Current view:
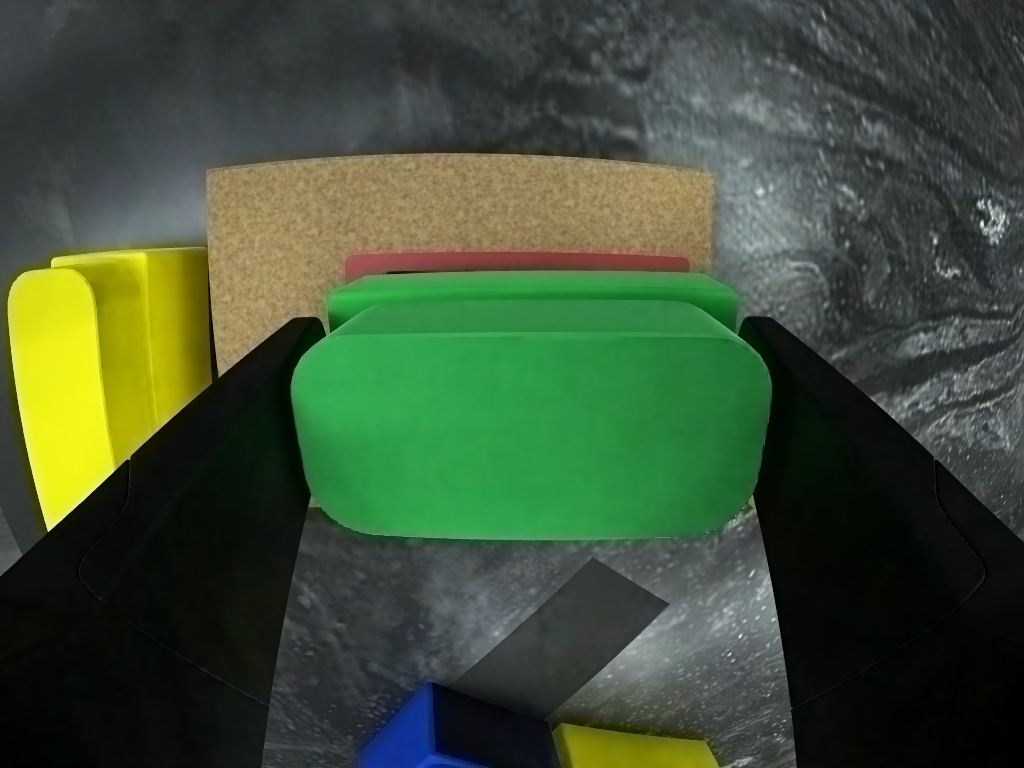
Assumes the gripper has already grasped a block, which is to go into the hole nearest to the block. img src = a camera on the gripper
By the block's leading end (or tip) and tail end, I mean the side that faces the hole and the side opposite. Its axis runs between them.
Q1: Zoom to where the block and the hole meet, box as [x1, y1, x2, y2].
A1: [170, 90, 790, 710]
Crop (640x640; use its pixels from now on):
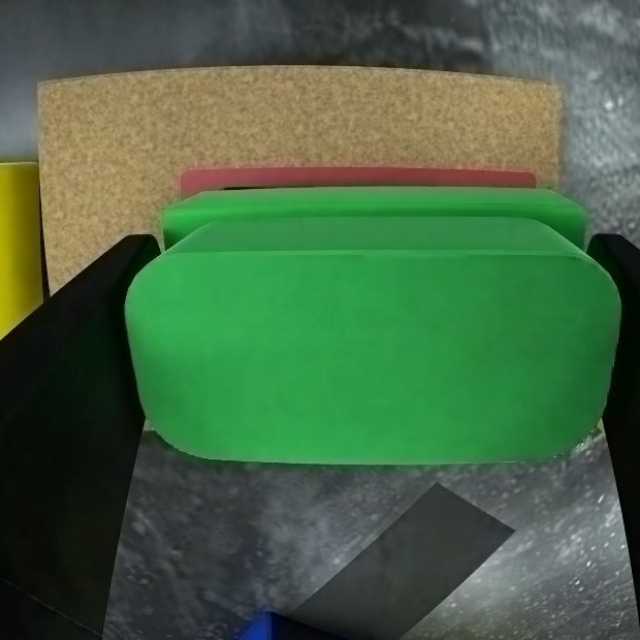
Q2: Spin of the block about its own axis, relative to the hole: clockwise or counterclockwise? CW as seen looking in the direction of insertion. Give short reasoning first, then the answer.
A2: Across its leading end, its midline runs from (204, 275) to (546, 274)
Matched to the hole, that would run from (204, 270) to (546, 279)
So it's rolled about 2° counterclockwise
Final answer: Counterclockwise
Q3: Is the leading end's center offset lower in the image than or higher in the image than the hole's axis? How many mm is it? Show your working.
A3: Leading end at (375, 273), hole at (366, 260)
Gap along the axis ≈ 23.2 mm
Pushed straight in, it lands at (355, 251)
Its miss has a component of 9.3 px up in the image
Scale that way ≈ 4.43 px/mm
Offset = 9.3 / 4.43 = 2.1 mm
Final answer: Higher, 2.1 mm
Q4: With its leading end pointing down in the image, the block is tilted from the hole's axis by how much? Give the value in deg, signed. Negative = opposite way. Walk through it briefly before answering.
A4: Leading end at (375, 273)
30 mm back along its center line: (372, 340)
If it were straight, that would be at (417, 324)
The difference has a component of 15.4 px down in the image
At about 7.36 px/mm, that's 15.4 / 7.36 = 2.1 mm
Its tail end leans asin(2.1 / 30) = 4° that way, so its leading end points up in the image
Final answer: -4
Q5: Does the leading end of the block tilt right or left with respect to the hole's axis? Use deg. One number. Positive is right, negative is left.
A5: +11
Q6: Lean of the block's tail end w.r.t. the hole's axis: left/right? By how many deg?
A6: Left, 11 deg
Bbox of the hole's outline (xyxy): [216, 187, 506, 335]
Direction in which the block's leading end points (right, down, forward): [0.05, -0.34, 0.94]
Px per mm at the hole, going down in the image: 4.4
